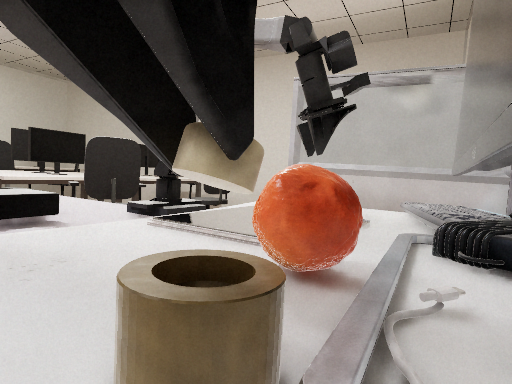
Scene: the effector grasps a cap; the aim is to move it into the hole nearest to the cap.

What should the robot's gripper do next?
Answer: Swing the cap's rear end 14° to the left and 9° toward the viewer, pivoting on its leading end. Move the cap 7.0 mm toward the viewer. Then guide it straight in.
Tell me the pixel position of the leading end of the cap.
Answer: (212, 182)
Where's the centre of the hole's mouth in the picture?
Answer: (204, 268)
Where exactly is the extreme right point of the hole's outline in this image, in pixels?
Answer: (255, 269)
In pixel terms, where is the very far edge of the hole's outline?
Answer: (205, 255)
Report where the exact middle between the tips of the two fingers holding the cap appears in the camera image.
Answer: (213, 159)
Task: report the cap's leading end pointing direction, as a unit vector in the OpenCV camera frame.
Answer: [-0.27, 0.96, -0.12]
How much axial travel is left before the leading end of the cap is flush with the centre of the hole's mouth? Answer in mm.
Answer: 29.5 mm
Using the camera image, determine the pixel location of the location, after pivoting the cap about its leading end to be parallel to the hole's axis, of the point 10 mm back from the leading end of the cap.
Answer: (214, 154)
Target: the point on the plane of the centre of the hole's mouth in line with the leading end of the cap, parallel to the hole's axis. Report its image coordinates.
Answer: (209, 263)
